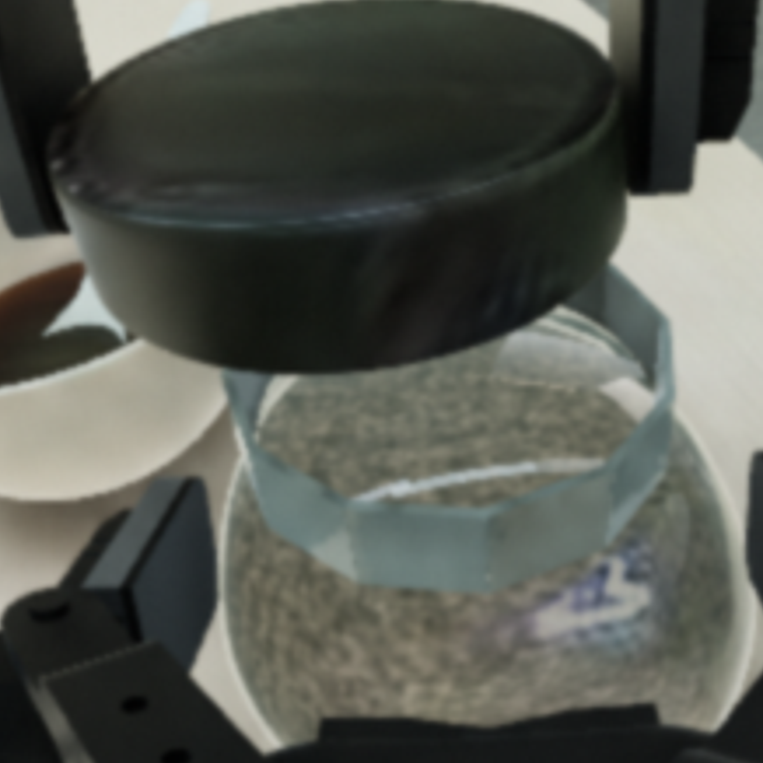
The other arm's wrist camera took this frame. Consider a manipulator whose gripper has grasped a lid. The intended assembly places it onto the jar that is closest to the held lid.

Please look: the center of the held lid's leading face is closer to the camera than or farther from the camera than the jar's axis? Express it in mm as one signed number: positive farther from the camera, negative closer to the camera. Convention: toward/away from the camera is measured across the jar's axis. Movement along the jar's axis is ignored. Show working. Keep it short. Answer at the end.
Bottom at [354, 205], jar at [448, 347]
Gap along the axis ≈ 20.8 mm
Pushed straight on, it lands at [370, 338]
Its miss has a component of 16.2 px farther from the camera
Scale that way ≈ 4.48 px/mm
Offset = 16.2 / 4.48 = 3.6 mm
So: 3.6
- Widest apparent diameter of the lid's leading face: 542 px
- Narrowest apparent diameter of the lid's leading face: 272 px
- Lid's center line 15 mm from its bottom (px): [340, 94]
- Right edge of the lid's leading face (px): [619, 180]
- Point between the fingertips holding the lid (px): [345, 176]
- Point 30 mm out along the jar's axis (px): [433, 143]
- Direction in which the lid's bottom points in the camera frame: [0.04, 0.80, 0.60]
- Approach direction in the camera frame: [0.04, 0.80, 0.60]
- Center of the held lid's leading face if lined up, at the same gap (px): [438, 211]
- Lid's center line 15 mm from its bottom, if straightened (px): [341, 94]
